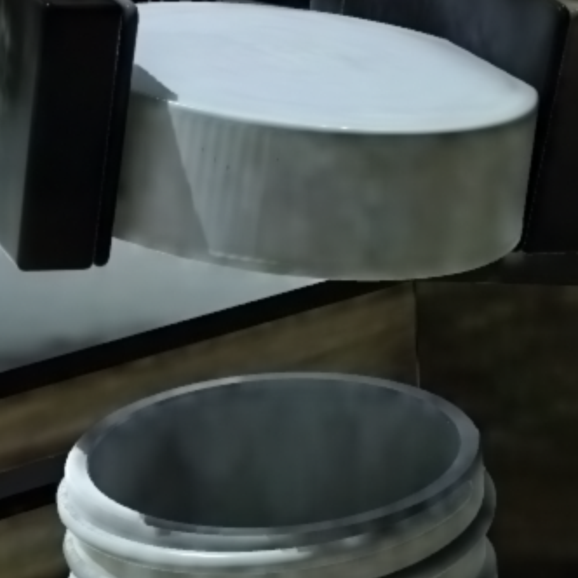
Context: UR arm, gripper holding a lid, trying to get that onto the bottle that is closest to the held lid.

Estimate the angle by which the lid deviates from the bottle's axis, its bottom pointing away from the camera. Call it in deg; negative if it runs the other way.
-2
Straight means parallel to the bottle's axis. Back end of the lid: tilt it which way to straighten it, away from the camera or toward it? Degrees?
Toward the camera, 2°
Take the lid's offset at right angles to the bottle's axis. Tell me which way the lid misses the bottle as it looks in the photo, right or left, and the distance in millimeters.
Right, 2 millimeters
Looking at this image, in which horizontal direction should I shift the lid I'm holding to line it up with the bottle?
To the left.
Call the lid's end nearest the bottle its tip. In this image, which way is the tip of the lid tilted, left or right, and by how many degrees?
Left, 10 degrees
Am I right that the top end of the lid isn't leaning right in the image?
No
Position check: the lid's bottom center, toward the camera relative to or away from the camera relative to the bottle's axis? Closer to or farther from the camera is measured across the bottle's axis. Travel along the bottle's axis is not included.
Away
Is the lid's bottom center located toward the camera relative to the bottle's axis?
No
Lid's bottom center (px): (279, 201)
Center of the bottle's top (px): (275, 449)
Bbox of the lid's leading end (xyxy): [35, 132, 520, 281]
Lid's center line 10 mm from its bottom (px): (293, 81)
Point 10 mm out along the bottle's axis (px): (267, 337)
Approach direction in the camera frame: [0.05, 0.89, 0.45]
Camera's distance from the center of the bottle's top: 22.8 cm
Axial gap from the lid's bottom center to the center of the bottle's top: 20 mm
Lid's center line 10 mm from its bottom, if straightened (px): (271, 81)
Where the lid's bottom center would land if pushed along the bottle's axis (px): (294, 424)
